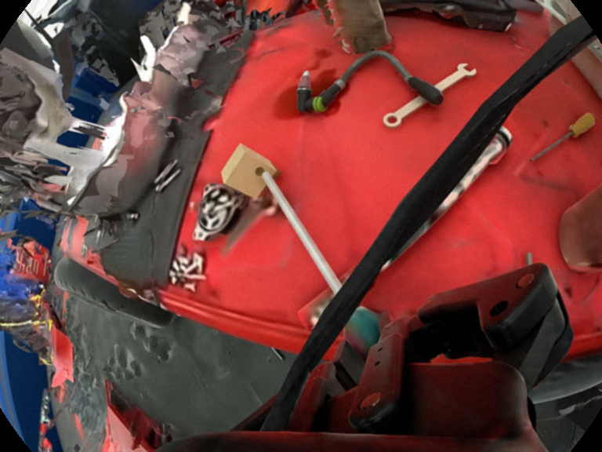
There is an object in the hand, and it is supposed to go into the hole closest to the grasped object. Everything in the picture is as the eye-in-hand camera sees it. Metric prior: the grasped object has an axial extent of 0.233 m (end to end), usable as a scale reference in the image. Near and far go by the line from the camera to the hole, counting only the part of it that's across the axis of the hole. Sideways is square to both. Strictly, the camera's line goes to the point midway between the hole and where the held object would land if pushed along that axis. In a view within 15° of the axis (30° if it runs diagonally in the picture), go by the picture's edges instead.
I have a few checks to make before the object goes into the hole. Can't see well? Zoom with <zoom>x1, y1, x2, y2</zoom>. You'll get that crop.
<zoom>210, 130, 310, 230</zoom>
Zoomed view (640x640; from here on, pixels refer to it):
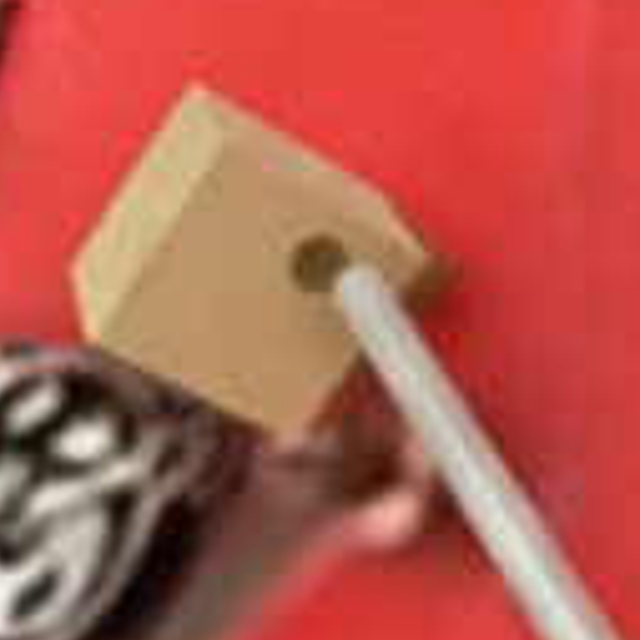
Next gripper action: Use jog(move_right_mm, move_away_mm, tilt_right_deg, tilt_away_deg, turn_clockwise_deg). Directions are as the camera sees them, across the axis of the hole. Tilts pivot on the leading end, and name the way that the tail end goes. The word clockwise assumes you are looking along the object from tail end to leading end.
jog(-2.9, 0.1, -1, -17, 0)
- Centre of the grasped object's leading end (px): (353, 281)
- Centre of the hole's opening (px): (319, 264)
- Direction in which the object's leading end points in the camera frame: [-0.47, -0.74, 0.49]
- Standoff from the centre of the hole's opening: 0.97 cm
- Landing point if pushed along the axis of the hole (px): (336, 253)
